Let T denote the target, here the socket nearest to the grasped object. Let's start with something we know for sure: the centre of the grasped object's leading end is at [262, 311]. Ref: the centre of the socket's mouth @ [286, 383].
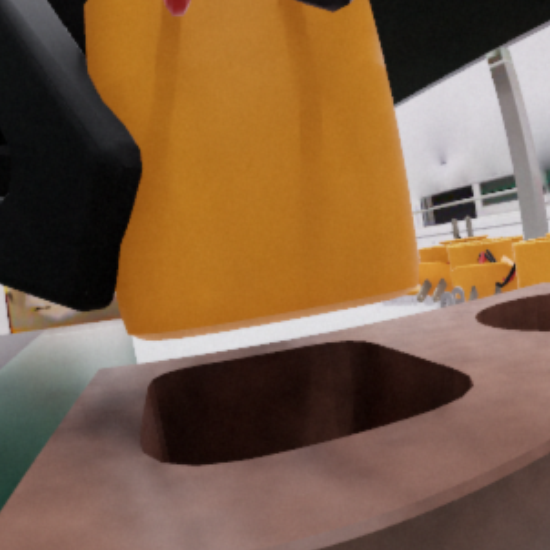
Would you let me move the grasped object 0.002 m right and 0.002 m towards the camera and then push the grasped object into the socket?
Not yet. That move goes the wrong way. Tilt the grasped object's top 2.1° towards the camera, pivoting on its lower end. Shift the grasped object 0.002 m right and 0.002 m away from the camera. Then slide it straight in.

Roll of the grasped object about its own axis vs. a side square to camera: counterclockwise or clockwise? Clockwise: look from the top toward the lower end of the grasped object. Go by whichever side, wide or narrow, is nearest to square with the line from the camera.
Counterclockwise
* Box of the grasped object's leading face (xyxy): [127, 290, 419, 345]
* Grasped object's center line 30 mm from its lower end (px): [224, 71]
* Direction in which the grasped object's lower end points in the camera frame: [0.16, 0.99, -0.03]
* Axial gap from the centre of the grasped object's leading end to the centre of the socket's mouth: 0.010 m
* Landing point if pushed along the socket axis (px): [273, 390]
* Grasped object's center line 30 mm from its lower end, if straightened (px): [229, 66]
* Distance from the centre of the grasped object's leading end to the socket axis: 0.003 m
